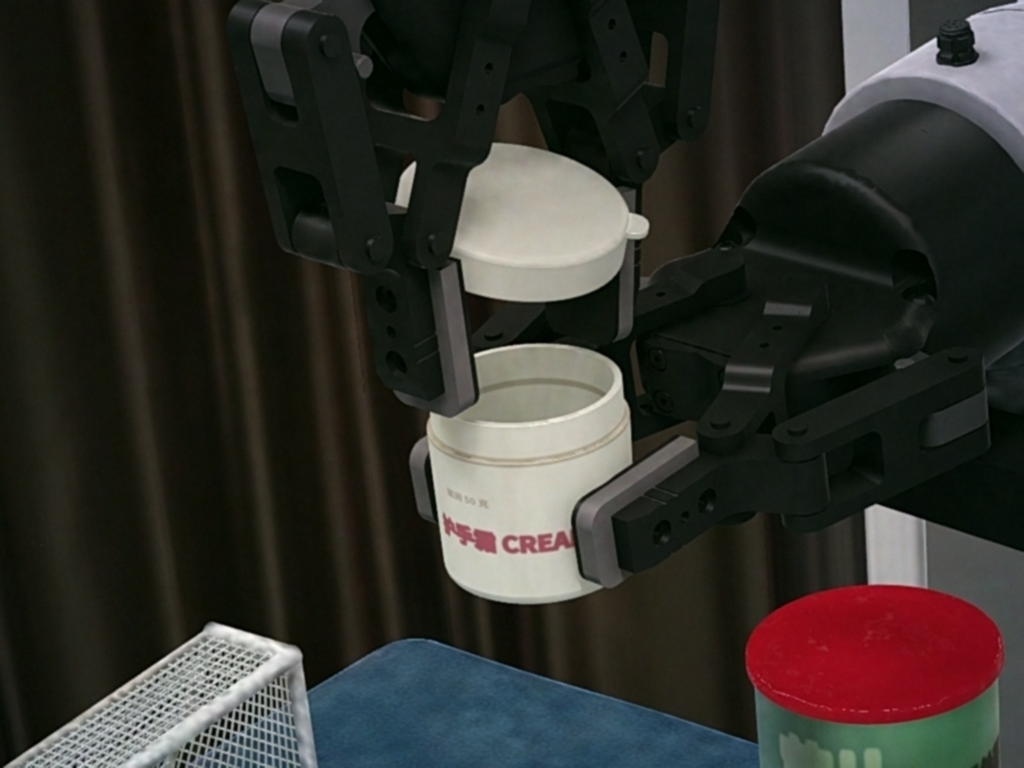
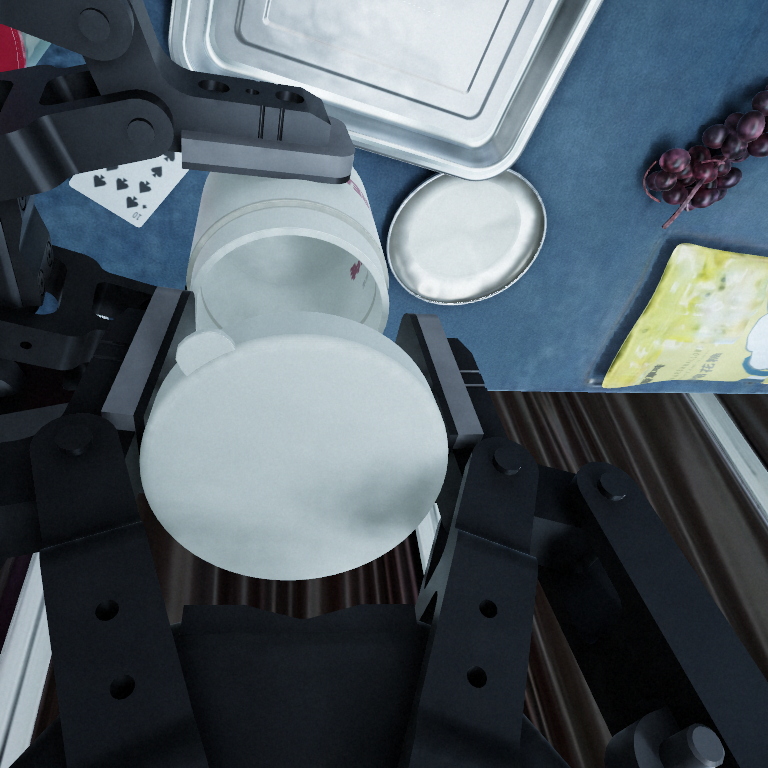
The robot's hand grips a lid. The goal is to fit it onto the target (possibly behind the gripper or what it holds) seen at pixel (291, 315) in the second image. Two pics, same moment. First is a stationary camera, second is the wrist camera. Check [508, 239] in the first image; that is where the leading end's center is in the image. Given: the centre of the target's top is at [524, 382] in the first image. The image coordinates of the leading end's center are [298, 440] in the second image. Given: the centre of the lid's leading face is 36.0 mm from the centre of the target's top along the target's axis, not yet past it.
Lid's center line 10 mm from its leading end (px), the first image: [514, 201]
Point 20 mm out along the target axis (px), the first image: [516, 303]
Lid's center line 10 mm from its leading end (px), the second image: [300, 474]
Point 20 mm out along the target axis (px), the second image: [294, 378]
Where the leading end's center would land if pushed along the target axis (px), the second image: [292, 317]
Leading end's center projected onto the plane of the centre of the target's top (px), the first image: [522, 382]

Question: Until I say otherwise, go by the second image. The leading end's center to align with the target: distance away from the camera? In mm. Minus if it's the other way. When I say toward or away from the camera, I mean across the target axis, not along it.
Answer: -0.5

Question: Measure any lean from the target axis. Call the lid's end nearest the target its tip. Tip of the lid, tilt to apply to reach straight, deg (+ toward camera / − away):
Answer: 16°

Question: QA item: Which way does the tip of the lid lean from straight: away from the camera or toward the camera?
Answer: The tip leans 16° away from the camera.
